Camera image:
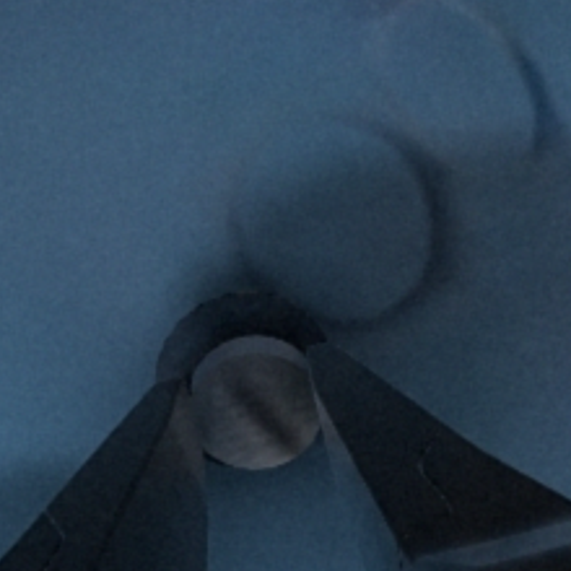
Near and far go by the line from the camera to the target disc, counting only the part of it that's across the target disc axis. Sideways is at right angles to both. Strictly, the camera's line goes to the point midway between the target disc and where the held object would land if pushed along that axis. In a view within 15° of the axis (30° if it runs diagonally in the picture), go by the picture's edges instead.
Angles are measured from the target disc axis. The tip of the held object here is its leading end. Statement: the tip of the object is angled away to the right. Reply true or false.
true

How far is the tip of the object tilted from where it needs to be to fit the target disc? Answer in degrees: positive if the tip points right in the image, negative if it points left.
+11°

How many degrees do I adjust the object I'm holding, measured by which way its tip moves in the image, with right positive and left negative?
-11°

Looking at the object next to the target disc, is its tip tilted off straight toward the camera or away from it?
Its tip is tilted off toward the camera.
